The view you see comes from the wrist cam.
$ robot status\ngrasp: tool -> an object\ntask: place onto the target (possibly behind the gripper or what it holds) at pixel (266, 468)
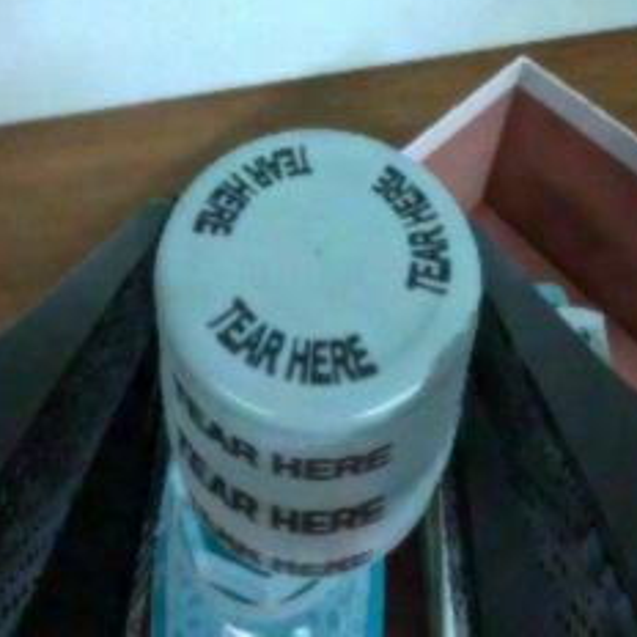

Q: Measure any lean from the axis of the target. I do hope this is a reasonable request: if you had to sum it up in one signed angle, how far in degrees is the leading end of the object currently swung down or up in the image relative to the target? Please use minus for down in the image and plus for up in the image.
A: -7°

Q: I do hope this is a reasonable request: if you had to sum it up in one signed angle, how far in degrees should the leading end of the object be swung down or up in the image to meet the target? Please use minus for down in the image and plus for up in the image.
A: +7°

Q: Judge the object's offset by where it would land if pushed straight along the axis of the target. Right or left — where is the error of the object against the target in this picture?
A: Right

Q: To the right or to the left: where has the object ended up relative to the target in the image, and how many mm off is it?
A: To the right, 5.9 mm

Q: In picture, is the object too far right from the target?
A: Yes
